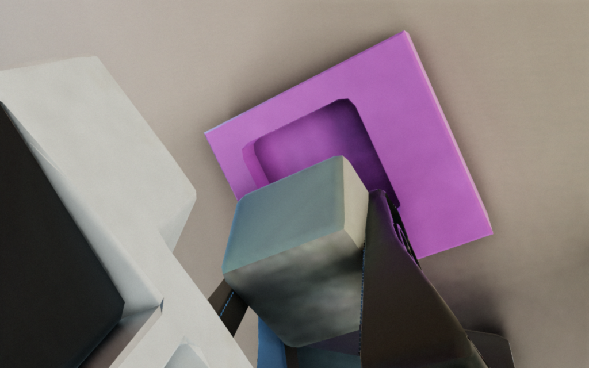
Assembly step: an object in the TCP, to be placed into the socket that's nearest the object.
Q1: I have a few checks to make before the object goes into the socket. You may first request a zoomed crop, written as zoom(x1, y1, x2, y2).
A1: zoom(160, 8, 520, 368)
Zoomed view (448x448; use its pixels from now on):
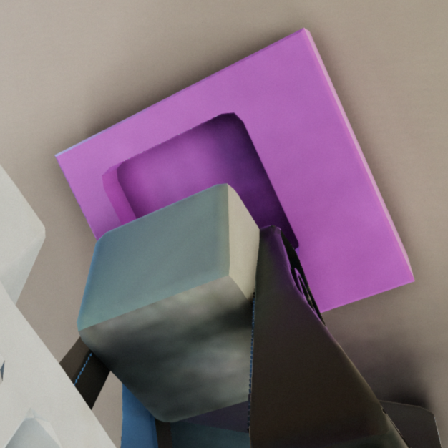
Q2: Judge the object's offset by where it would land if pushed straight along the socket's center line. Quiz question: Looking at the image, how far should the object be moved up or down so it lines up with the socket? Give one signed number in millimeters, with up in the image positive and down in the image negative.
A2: +9.0 mm
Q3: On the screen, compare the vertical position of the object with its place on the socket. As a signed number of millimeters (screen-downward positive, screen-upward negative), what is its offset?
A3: +9.0 mm
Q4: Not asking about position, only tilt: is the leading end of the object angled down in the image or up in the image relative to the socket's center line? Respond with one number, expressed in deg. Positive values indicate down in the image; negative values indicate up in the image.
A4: -23.0
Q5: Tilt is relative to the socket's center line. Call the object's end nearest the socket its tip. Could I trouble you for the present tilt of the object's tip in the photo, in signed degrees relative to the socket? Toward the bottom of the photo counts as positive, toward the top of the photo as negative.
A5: -23.0°
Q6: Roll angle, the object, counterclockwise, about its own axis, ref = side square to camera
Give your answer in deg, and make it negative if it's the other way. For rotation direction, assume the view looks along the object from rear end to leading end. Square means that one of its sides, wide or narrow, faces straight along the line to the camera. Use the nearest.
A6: 30.4
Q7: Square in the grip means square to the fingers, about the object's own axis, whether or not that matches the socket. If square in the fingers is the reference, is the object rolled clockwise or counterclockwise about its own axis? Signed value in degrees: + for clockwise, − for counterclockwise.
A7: -0.7
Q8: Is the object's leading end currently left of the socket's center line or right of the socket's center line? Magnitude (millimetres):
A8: 2.2 mm right
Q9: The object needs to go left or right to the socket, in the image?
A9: Left
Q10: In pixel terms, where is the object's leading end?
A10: [196, 257]
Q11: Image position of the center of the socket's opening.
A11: [197, 214]
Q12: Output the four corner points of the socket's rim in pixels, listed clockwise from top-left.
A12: [96, 173], [236, 106], [305, 257], [163, 310]
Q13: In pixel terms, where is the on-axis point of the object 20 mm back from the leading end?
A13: [194, 311]
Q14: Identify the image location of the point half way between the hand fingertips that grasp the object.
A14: [202, 270]
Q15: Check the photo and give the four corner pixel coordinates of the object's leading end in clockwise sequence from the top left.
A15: [97, 233], [228, 176], [292, 280], [170, 323]
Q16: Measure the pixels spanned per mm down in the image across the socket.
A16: 3.5
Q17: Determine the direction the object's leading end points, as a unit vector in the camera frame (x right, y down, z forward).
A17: [0.06, -0.61, 0.79]
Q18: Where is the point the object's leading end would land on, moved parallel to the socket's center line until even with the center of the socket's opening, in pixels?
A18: [204, 246]
